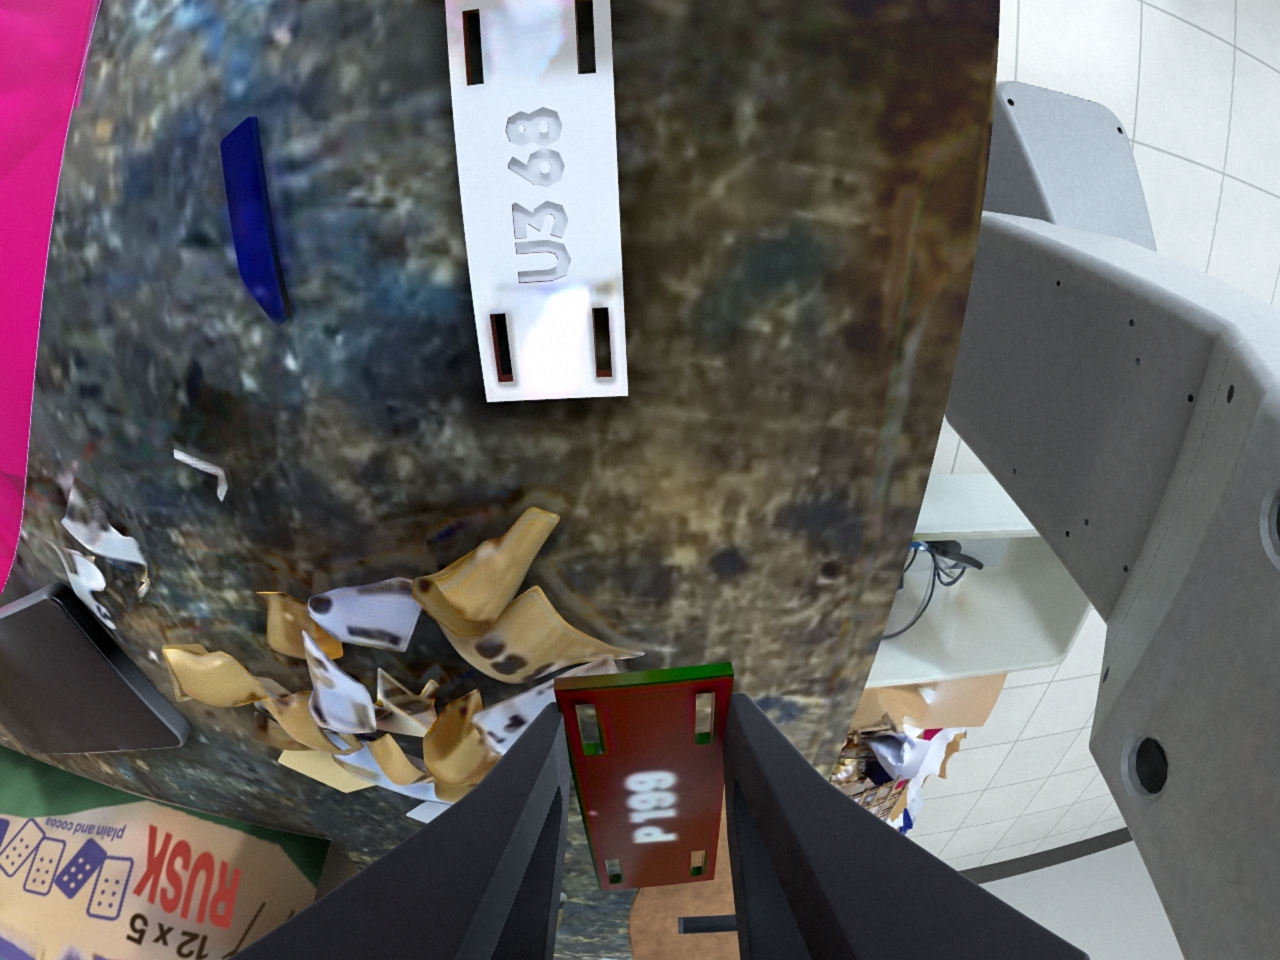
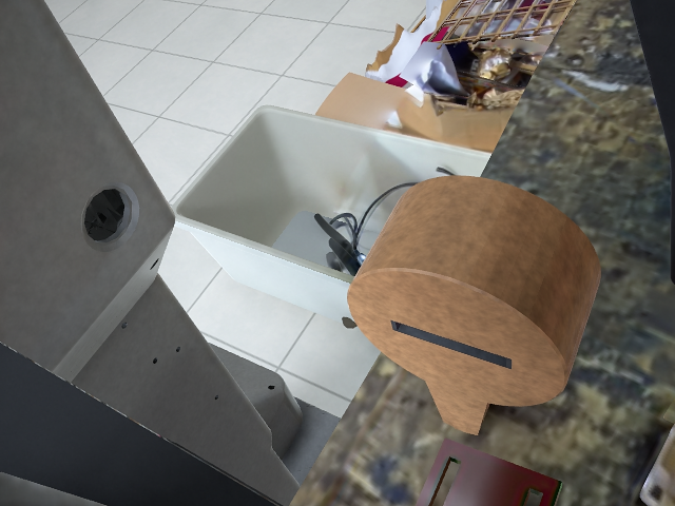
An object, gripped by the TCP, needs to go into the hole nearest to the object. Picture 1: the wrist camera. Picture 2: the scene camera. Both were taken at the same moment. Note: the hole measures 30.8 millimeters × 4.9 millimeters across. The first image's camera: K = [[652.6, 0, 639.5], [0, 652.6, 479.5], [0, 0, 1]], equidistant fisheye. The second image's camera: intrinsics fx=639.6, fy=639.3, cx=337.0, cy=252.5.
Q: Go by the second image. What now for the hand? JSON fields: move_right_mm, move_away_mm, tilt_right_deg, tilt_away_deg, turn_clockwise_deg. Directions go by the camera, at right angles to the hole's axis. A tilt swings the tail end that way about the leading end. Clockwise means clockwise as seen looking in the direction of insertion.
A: {"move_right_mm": -22.1, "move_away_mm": 0.0, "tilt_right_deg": 1, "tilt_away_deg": 0, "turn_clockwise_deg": 6}
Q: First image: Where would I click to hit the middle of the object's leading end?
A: [656, 881]
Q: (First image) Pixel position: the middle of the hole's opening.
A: [739, 922]
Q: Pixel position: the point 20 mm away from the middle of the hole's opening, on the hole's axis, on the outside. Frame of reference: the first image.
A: [744, 896]
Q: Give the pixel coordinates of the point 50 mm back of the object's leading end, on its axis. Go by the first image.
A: [649, 778]
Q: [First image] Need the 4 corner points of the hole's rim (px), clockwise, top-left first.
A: [683, 917], [794, 909], [796, 925], [683, 933]
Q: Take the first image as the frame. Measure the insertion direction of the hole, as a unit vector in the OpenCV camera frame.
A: [0.06, 0.86, 0.51]
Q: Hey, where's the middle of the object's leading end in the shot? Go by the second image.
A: [501, 460]
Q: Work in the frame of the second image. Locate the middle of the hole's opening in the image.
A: [449, 343]
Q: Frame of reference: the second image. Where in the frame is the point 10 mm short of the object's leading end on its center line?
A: [486, 499]
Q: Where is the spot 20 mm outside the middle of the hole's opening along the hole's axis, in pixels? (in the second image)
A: [419, 409]
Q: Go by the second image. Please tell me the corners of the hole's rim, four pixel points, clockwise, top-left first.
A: [395, 321], [506, 358], [506, 367], [397, 331]
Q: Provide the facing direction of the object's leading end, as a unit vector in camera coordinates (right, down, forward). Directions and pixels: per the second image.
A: [0.46, -0.75, 0.47]
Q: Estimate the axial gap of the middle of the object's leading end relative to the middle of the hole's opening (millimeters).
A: 23.1 mm
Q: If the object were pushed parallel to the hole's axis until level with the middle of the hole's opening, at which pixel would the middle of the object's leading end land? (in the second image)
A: [530, 378]
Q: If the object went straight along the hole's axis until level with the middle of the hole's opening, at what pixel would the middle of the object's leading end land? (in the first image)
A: [659, 912]
